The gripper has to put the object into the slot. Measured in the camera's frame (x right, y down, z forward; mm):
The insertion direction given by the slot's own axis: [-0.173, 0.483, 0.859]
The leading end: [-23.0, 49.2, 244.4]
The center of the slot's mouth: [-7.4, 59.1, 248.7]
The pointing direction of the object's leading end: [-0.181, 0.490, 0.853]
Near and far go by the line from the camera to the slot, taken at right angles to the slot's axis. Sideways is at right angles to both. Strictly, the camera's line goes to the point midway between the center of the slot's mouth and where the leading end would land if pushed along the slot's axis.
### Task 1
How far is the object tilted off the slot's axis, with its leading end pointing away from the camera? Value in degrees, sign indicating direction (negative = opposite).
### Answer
-1
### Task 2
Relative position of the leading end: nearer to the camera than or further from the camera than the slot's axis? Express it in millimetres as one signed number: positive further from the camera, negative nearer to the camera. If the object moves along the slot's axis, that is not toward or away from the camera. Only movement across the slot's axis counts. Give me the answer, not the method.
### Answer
0
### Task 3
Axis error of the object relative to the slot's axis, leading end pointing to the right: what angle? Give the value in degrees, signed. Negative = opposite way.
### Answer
0
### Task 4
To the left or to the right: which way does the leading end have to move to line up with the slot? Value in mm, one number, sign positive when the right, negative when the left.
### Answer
18
